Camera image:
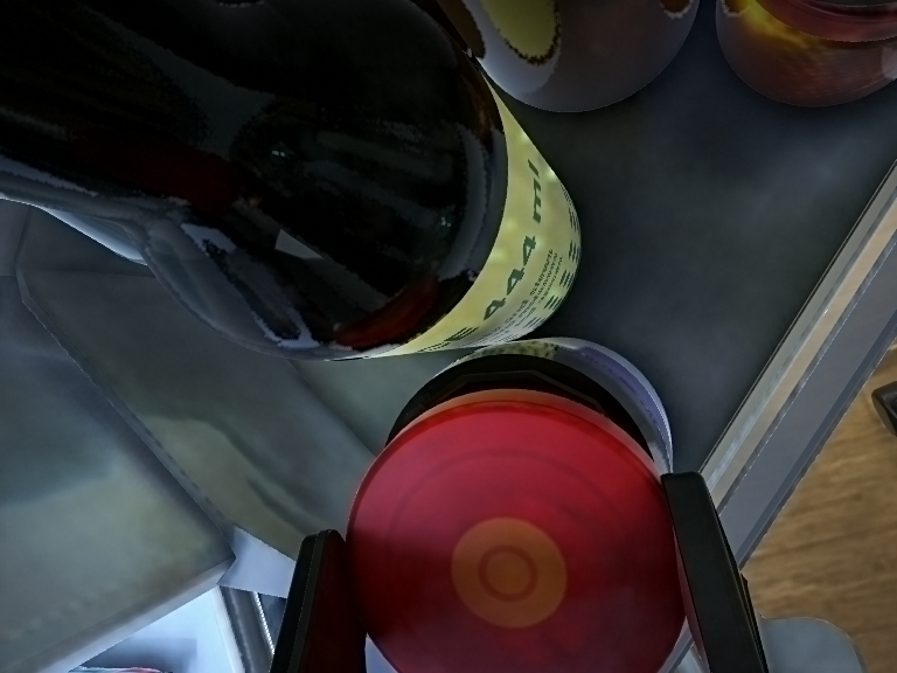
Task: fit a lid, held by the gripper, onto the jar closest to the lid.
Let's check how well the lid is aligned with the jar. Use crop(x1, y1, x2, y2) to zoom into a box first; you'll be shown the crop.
crop(310, 173, 810, 673)
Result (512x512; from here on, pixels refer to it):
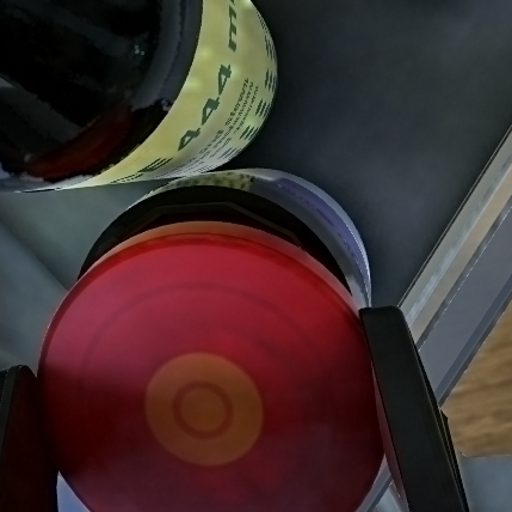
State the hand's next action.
Swing the lid's rear end 5 deg to the left and 8 deg toward the top of the picture, pivoting on its leading end. Shift the lid 4.4 mm to the left and 5.6 mm toward the top of the picture. Then slide it straight on.
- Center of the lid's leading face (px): [209, 383]
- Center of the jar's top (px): [198, 340]
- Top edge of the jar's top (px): [198, 200]
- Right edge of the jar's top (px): [343, 351]
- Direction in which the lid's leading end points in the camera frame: [0.21, -0.14, 0.97]
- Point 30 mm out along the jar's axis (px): [160, 382]
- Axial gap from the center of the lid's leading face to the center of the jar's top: 9.8 mm
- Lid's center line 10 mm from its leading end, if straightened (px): [198, 399]
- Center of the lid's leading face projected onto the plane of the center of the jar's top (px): [219, 369]
